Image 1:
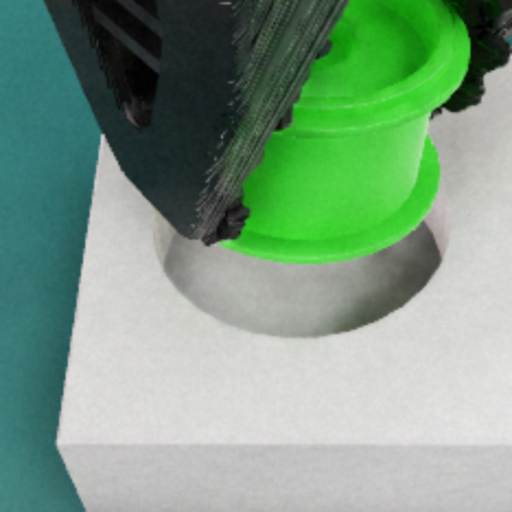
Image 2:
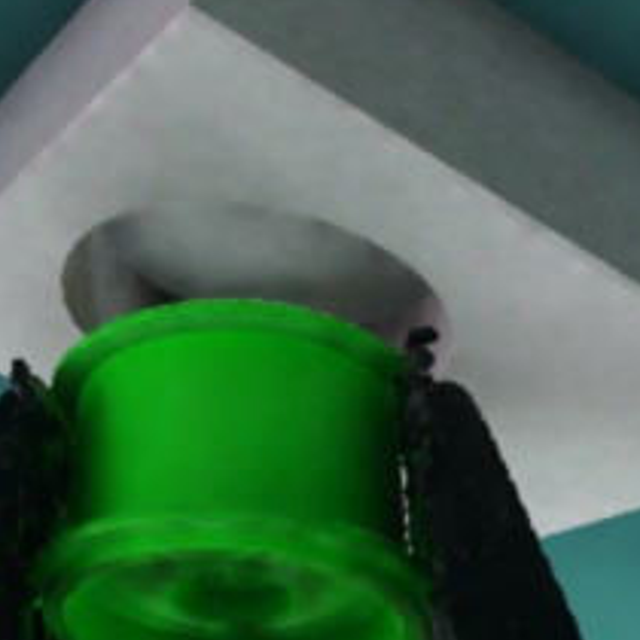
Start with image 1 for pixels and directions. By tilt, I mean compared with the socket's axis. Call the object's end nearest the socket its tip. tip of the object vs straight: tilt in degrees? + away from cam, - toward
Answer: -6°
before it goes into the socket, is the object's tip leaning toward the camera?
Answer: yes
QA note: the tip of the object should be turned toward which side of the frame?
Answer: Right
